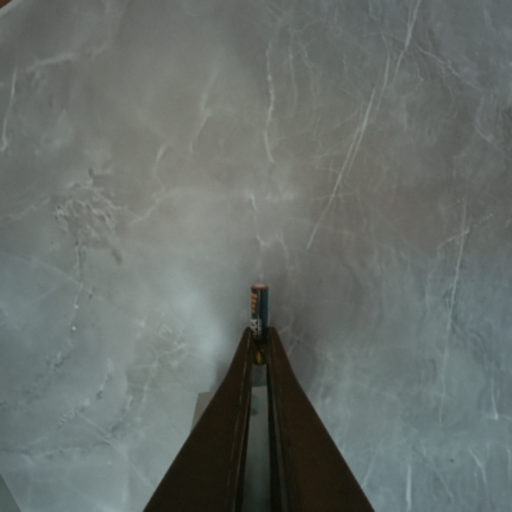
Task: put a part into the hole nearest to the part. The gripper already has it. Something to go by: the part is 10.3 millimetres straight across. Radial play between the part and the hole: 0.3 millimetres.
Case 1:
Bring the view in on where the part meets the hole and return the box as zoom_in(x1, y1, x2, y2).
zoom_in(190, 290, 350, 450)
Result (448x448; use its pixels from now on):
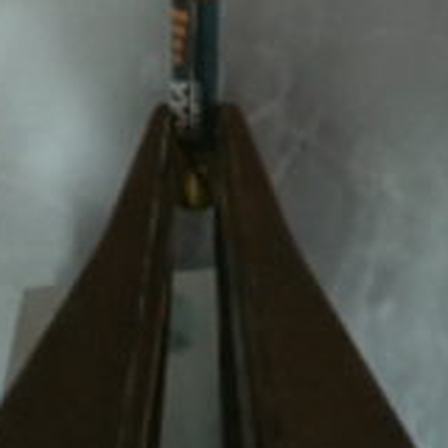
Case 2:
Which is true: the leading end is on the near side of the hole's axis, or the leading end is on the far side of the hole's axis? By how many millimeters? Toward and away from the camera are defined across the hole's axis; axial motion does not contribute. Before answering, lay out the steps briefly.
Leading end at [195, 198], hole at [171, 320]
Gap along the axis ≈ 27.0 mm
Pushed straight in, it lands at [192, 292]
Its miss has a component of 28.5 px to the far side
Scale that way ≈ 5.28 px/mm
Offset = 28.5 / 5.28 = 5.4 mm
Final answer: 5.4 mm to the far side
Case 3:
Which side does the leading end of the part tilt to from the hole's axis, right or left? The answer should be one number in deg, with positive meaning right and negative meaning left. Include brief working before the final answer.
Leading end at [195, 198]
30 mm back along its center line: [195, 58]
If it were straight, that would be at [198, 73]
The difference has a component of 3.0 px left
At about 5.27 px/mm, that's 3.0 / 5.27 = 0.6 mm
Its tail end leans asin(0.6 / 30) = 1° that way, so its leading end points right
Final answer: 1
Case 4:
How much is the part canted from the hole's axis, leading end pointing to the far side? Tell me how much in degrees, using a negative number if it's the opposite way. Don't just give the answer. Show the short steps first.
Leading end at [195, 198]
30 mm back along its center line: [195, 58]
If it were straight, that would be at [198, 73]
The difference has a component of 16.4 px to the far side
At about 3.33 px/mm, that's 16.4 / 3.33 = 4.9 mm
Its tail end leans asin(4.9 / 30) = 9° that way, so its leading end points to the near side
Final answer: -9
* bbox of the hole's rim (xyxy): [145, 291, 197, 352]
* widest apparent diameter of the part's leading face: 49 px
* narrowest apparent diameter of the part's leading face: 38 px
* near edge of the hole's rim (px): [170, 352]
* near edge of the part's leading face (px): [195, 218]
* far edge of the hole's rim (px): [172, 291]
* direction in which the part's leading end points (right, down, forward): [0.00, 0.99, 0.13]
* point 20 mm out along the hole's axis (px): [172, 250]
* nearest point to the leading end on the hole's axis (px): [172, 223]
